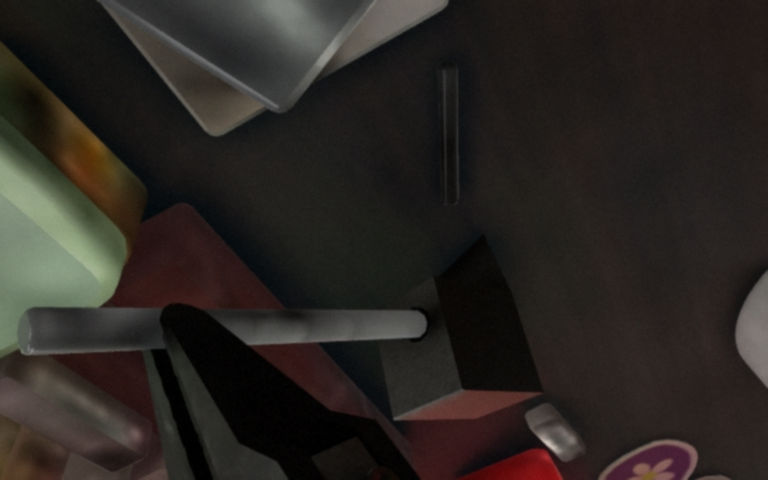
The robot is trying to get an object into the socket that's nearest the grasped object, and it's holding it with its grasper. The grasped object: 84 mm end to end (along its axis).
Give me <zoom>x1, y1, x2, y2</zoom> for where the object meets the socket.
<zoom>310, 260, 490, 440</zoom>
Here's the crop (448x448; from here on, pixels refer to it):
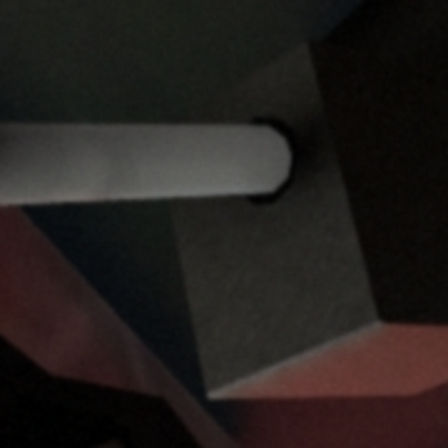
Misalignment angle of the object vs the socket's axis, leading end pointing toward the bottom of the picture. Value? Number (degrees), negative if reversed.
-5
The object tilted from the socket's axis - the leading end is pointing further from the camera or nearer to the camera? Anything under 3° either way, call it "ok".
Further
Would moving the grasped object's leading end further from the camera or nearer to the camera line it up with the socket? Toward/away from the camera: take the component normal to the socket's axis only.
Further
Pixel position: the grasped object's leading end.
[267, 159]
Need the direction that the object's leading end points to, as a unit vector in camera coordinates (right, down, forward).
[0.67, 0.10, 0.74]
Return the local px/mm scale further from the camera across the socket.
7.2
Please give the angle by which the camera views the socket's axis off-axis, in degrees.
45
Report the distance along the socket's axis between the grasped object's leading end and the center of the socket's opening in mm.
2.0 mm
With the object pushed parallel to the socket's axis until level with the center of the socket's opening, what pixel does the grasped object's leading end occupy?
[282, 161]
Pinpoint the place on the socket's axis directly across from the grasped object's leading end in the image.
[250, 157]
